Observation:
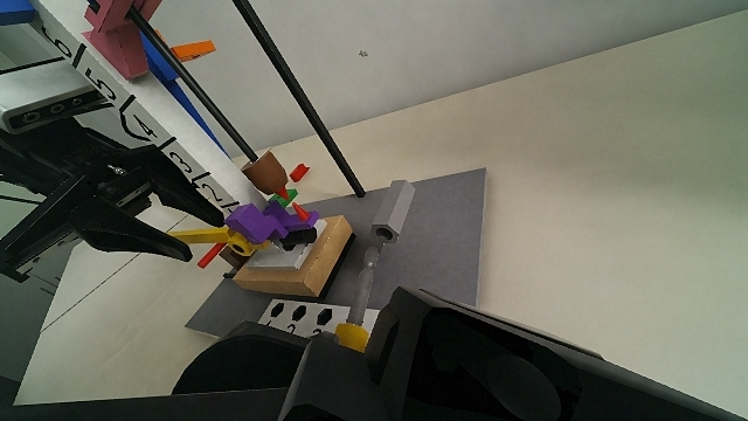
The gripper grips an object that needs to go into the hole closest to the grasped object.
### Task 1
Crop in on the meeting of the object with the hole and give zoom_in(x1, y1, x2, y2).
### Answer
zoom_in(320, 220, 440, 340)
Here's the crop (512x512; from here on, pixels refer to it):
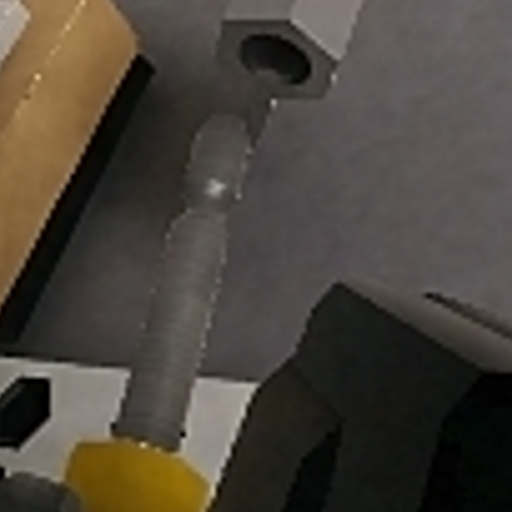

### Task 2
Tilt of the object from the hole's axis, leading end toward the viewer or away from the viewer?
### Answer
Away

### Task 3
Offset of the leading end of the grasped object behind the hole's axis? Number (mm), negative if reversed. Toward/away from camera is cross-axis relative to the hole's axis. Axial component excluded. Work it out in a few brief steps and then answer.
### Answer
Leading end at (228, 121), hole at (274, 60)
Gap along the axis ≈ 9.7 mm
Pushed straight in, it lands at (252, 66)
Its miss has a component of 14.1 px away from the viewer
Scale that way ≈ 4.44 px/mm
Offset = 14.1 / 4.44 = 3.2 mm
Answer: 3.2

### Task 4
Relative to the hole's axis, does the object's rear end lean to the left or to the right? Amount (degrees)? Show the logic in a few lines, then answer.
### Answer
Leading end at (228, 121)
30 mm back along its center line: (173, 333)
If it were straight, that would be at (138, 328)
The difference has a component of 34.2 px to the right
At about 9.05 px/mm, that's 34.2 / 9.05 = 3.8 mm
Its rear end leans asin(3.8 / 30) = 7° that way, so its leading end points to the left
Answer: Right, 7 degrees

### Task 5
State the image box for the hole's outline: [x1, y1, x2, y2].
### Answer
[238, 34, 311, 85]

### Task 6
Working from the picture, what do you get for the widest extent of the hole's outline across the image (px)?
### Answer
77 px

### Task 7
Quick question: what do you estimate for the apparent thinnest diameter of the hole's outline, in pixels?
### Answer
46 px

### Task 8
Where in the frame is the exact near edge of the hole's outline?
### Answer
(284, 38)

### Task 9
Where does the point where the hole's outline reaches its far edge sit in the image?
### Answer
(265, 81)

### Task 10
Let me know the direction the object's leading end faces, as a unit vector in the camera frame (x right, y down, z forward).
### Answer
[0.20, -0.68, 0.70]
